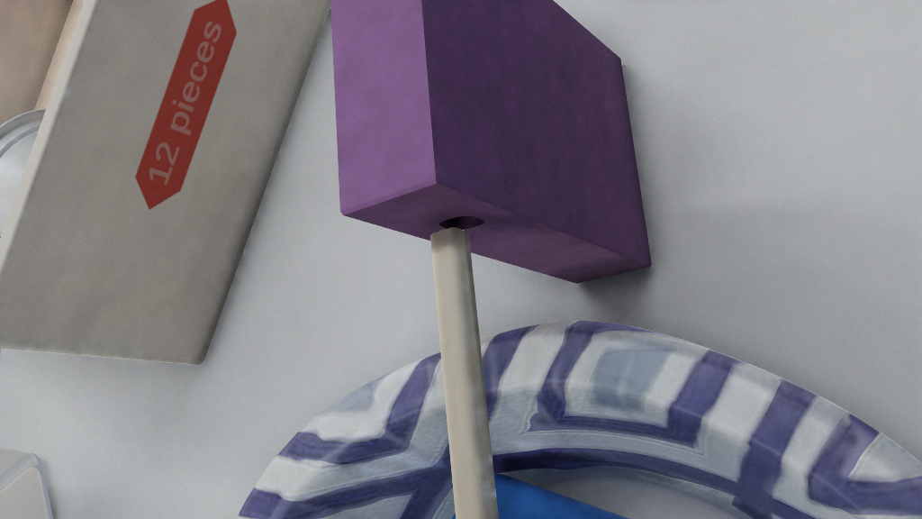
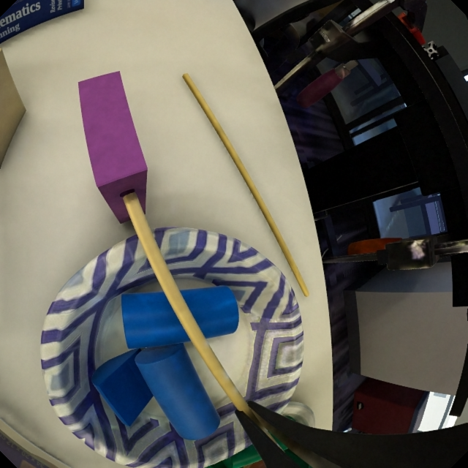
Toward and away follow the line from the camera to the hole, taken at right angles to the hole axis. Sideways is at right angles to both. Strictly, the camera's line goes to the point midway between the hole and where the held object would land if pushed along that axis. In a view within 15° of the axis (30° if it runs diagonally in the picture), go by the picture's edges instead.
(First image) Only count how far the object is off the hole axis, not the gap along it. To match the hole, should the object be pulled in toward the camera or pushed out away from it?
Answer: Pushed out
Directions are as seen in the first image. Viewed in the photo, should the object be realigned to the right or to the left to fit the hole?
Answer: Right
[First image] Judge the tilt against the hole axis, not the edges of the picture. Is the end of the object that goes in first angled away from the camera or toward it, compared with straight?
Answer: away
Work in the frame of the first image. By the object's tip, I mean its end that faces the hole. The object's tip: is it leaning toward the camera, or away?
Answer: away
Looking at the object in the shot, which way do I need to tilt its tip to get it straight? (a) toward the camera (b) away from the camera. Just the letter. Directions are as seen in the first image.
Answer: a
